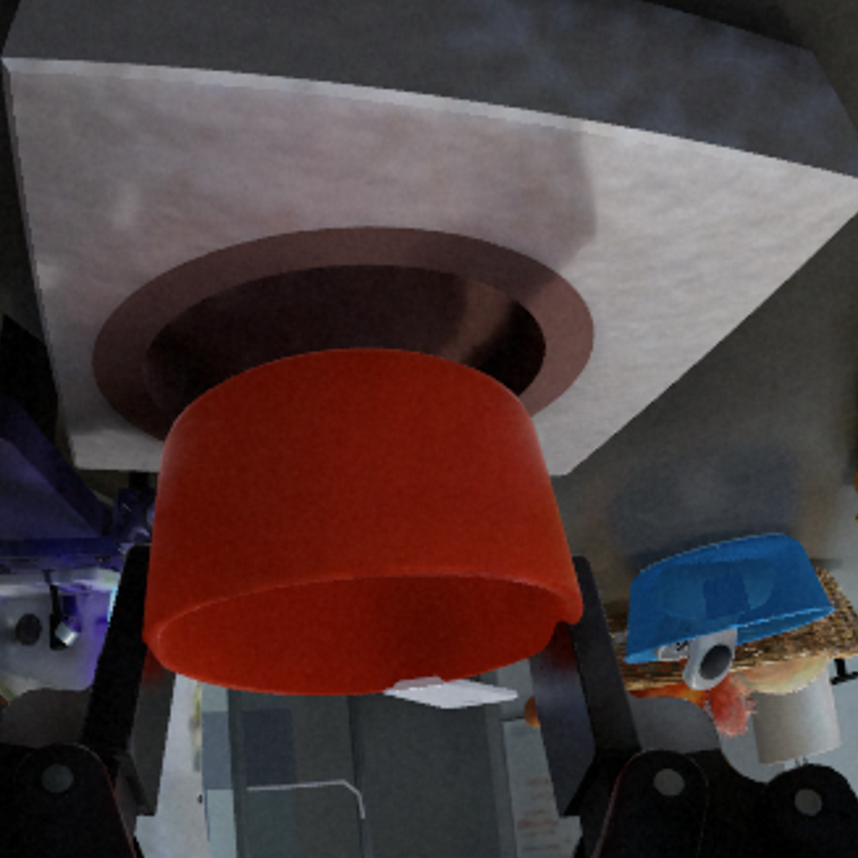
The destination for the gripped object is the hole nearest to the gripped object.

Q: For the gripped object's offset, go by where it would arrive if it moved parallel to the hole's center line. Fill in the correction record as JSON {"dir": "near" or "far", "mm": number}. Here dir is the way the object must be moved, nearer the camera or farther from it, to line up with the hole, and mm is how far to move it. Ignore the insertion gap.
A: {"dir": "near", "mm": 7.8}
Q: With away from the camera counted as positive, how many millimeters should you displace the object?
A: -7.8 mm
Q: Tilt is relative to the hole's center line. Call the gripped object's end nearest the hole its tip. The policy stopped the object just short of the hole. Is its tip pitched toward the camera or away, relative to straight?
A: Its tip is pitched away from the camera.
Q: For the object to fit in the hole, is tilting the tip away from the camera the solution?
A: No
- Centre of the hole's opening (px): (345, 379)
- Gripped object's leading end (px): (348, 445)
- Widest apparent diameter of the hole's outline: 402 px
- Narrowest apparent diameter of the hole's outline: 187 px
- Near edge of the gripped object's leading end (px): (340, 341)
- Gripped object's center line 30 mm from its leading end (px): (363, 626)
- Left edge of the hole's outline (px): (148, 393)
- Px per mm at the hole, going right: 6.4
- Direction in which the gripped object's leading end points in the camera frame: [-0.10, -0.79, 0.60]
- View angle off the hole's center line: 63°
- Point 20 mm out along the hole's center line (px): (354, 502)
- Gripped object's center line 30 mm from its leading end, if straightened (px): (363, 632)
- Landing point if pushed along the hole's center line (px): (345, 401)
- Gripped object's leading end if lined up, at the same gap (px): (349, 426)
